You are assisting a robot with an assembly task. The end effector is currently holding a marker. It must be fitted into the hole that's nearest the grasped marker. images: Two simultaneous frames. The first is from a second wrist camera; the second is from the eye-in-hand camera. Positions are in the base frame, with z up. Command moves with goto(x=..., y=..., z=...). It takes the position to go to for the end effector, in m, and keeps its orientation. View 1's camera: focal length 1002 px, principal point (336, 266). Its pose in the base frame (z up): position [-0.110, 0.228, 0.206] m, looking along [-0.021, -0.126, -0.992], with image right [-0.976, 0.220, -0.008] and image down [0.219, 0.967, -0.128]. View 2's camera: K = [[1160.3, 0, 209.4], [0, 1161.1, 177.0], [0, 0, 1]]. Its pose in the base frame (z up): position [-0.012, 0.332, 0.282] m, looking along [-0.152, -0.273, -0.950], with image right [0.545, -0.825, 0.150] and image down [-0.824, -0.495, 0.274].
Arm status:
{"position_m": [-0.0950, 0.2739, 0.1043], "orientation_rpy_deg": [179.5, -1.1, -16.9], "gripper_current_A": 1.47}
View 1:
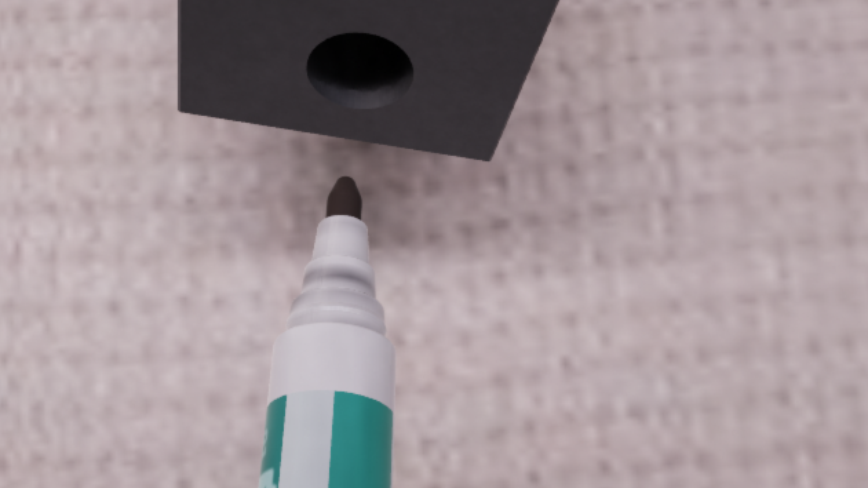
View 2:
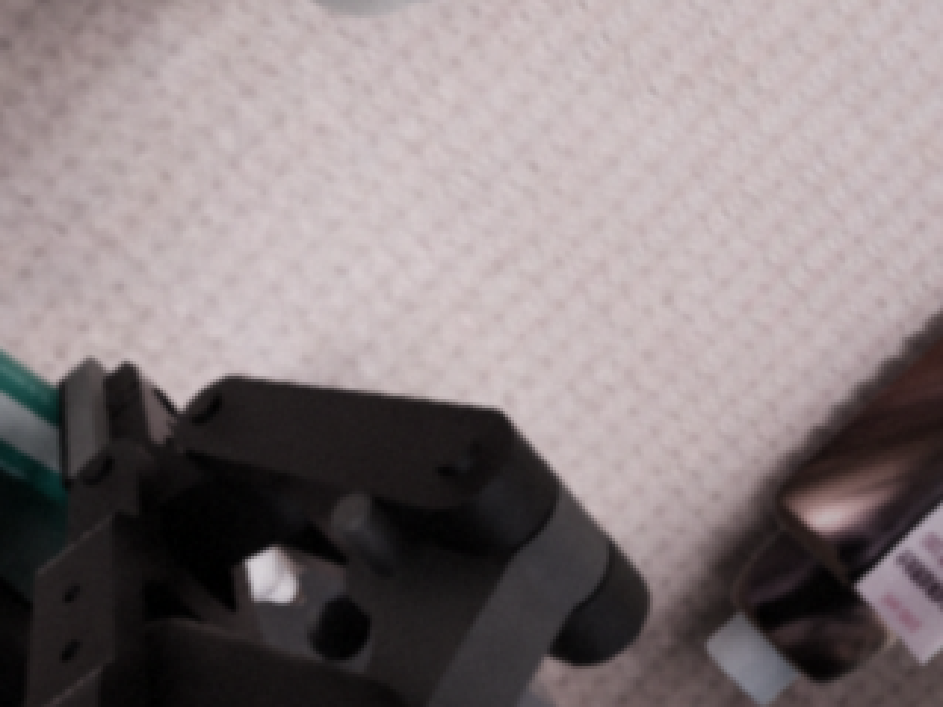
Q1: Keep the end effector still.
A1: goto(x=-0.0950, y=0.2739, z=0.1043)
